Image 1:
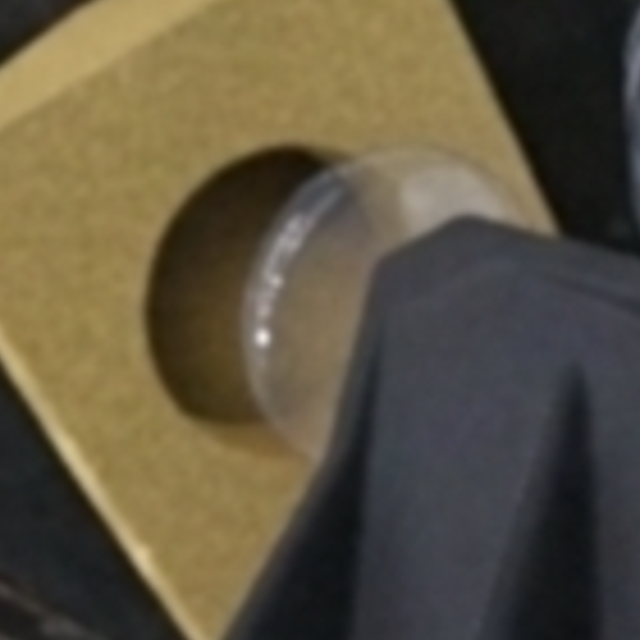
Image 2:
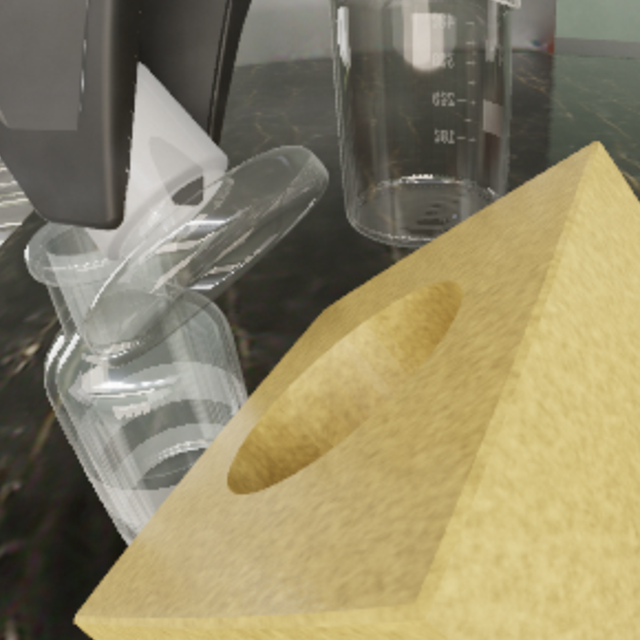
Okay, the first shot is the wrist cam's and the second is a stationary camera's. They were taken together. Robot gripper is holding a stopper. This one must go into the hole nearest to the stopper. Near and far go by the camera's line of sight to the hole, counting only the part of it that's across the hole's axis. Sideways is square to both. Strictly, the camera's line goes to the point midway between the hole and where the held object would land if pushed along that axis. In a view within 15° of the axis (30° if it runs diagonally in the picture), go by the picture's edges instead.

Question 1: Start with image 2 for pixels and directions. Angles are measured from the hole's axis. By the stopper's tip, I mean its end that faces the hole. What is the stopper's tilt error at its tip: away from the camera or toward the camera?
The tip is off by 6.4° toward the camera.
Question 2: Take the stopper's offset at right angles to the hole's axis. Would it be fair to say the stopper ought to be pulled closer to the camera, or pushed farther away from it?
pulled
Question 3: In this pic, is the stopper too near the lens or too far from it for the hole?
Too far
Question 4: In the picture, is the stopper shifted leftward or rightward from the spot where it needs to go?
It's shifted leftward.
